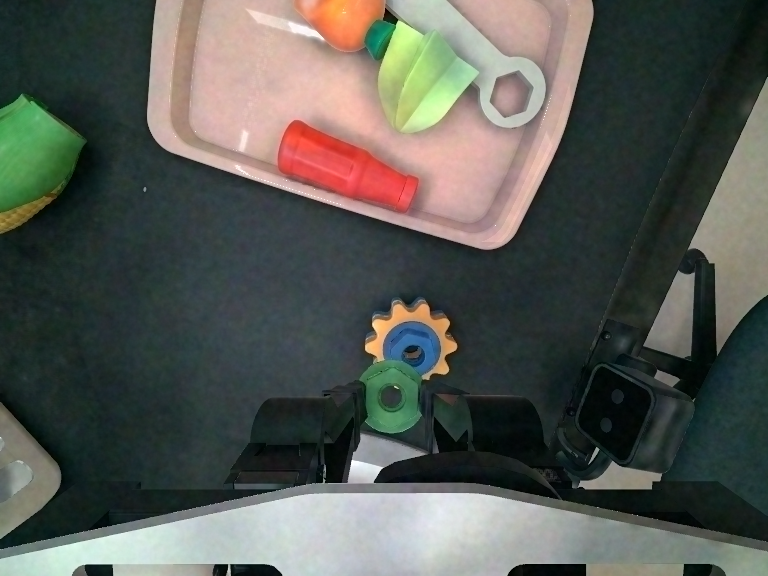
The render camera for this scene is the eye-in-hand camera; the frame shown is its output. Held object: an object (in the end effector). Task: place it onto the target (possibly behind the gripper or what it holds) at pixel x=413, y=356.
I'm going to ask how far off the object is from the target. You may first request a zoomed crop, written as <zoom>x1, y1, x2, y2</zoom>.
<zoom>290, 280, 470, 460</zoom>
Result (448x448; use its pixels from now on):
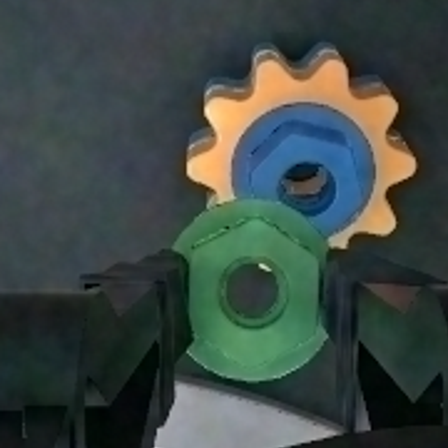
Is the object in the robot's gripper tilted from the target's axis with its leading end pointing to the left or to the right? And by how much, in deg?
3° left
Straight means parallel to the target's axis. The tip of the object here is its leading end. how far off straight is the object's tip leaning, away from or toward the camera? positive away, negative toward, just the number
+21°
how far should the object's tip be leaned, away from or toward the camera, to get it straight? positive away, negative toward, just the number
-21°
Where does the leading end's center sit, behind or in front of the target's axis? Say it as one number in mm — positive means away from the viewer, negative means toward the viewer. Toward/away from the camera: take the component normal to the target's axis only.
7
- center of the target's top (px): (307, 190)
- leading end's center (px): (251, 287)
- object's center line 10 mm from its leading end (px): (252, 291)
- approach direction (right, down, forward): [-0.01, -0.18, 0.98]
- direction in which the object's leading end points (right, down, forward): [-0.01, 0.20, 0.98]
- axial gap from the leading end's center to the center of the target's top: 30 mm
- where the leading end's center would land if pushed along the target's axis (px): (247, 227)
